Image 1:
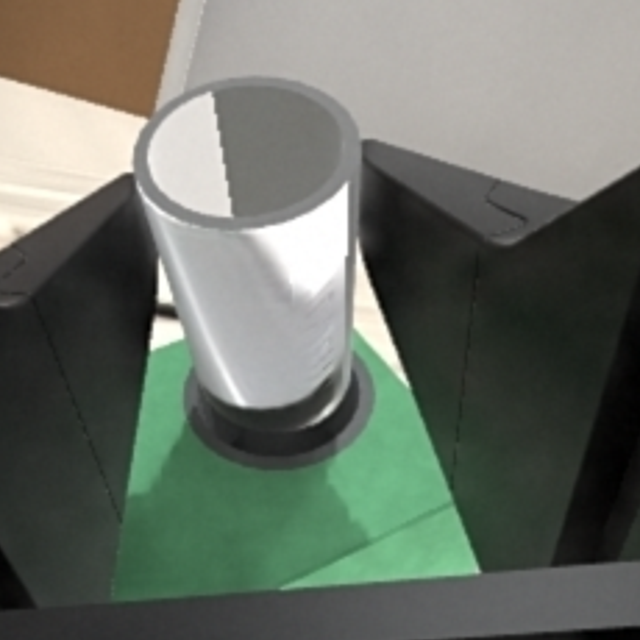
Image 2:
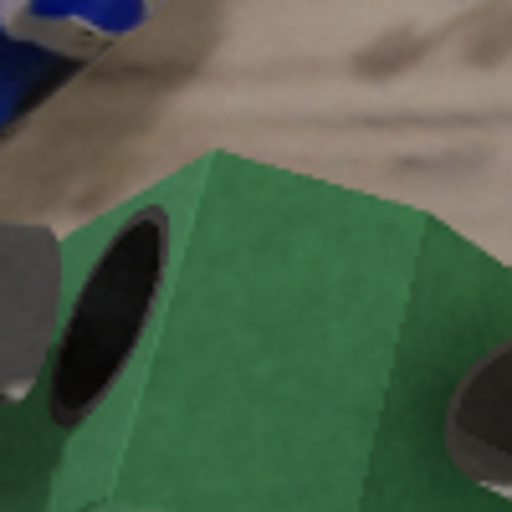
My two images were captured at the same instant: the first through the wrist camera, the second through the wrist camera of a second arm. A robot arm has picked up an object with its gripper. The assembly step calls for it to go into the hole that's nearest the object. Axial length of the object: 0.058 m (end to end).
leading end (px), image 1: (272, 363)
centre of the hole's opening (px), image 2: (109, 313)
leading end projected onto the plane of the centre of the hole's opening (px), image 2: (102, 328)
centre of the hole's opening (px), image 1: (275, 388)
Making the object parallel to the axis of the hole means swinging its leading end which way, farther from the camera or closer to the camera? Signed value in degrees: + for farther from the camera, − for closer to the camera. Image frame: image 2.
0
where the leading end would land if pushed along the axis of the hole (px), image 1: (276, 398)
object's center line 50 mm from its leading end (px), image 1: (248, 186)
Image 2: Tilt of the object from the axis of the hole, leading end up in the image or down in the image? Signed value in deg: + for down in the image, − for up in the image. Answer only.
-11
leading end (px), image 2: (30, 313)
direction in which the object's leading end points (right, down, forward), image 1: [0.14, 0.59, 0.80]
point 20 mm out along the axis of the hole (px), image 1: (267, 325)
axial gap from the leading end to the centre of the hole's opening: 11 mm
